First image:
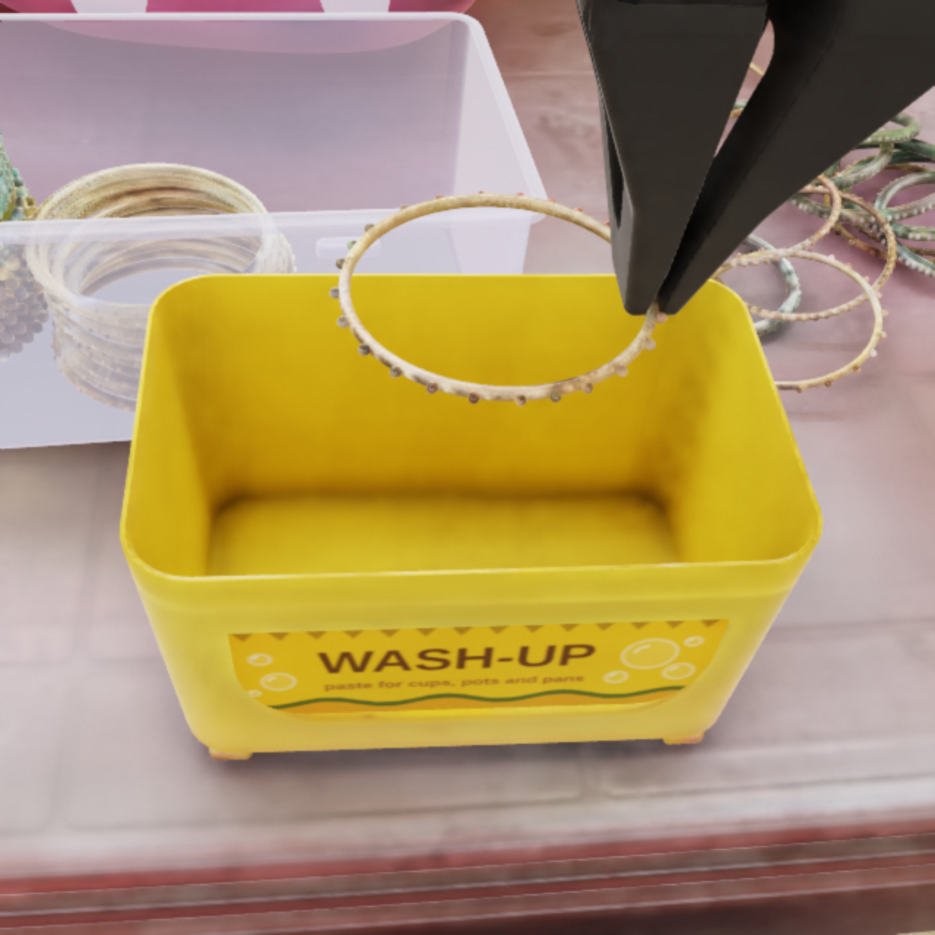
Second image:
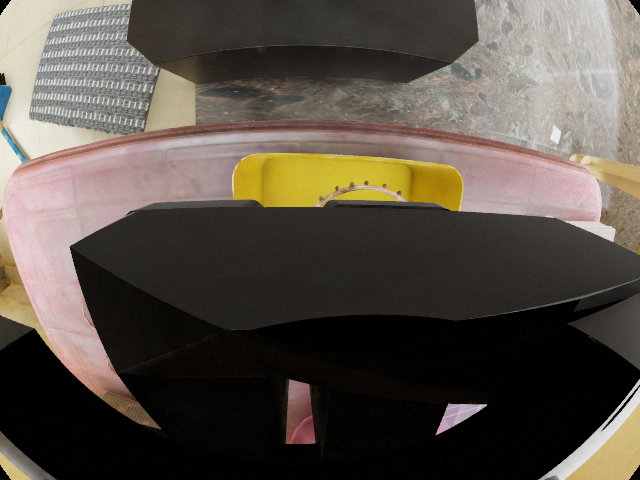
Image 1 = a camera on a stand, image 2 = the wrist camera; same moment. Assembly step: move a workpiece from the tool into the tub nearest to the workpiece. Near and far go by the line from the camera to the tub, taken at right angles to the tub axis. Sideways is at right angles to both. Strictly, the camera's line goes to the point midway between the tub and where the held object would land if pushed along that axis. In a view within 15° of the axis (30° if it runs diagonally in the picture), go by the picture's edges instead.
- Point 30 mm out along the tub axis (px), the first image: [474, 287]
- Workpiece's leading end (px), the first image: [498, 294]

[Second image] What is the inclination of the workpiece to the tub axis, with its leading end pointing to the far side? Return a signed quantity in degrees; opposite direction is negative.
-1
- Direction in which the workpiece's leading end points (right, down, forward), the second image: [-0.07, -0.38, 0.92]

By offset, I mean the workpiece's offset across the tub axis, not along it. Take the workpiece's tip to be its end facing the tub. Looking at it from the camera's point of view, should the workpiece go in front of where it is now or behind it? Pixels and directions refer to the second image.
behind
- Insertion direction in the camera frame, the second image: [-0.07, -0.36, 0.93]
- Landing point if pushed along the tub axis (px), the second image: [347, 225]
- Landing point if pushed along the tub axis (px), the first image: [486, 425]
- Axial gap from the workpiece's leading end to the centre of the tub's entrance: 32.4 mm
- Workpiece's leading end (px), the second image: [360, 249]
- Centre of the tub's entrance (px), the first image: [465, 408]
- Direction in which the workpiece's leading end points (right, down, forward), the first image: [-0.05, 0.69, 0.72]
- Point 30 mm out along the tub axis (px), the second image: [366, 258]
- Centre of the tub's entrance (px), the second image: [354, 234]
